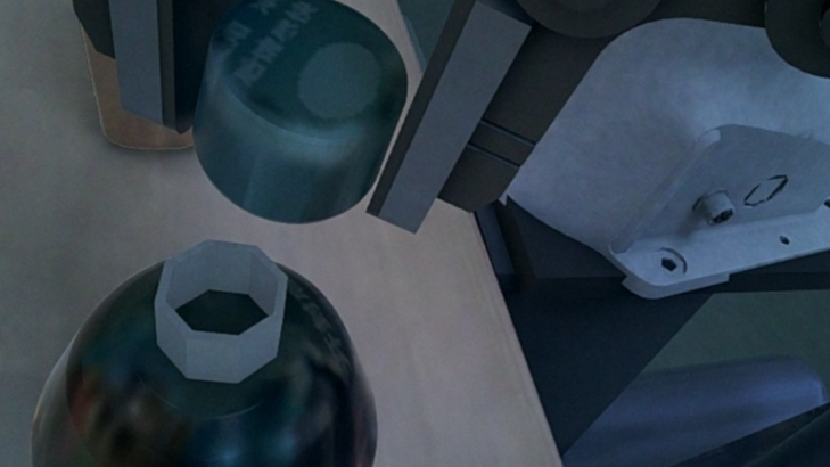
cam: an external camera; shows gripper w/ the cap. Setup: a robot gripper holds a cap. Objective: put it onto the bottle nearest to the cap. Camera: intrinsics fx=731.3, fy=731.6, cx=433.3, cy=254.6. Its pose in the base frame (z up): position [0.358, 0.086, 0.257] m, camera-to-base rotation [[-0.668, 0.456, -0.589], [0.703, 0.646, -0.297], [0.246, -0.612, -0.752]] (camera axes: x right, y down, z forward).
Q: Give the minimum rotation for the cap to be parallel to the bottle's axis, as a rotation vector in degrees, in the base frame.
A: [6, 1, 0]
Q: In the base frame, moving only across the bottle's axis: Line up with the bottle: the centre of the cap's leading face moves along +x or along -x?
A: +x
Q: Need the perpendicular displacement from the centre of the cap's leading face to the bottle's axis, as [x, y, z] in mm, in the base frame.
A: [6.8, -2.9, 0.0]
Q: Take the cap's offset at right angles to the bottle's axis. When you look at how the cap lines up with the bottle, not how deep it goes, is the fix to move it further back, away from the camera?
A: No
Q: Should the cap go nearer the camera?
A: Yes
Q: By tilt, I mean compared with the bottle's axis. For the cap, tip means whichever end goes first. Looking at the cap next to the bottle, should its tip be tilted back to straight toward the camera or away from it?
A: Its tip should be tilted back toward the camera.
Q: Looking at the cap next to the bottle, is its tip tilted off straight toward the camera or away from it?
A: Its tip is tilted off away from the camera.
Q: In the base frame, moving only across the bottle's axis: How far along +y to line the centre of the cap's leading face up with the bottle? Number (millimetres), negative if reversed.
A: -2.9
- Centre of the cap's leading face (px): [289, 150]
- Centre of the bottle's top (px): [223, 289]
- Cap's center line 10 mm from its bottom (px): [304, 93]
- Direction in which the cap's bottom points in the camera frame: [-0.33, 0.55, 0.77]
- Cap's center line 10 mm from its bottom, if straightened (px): [297, 88]
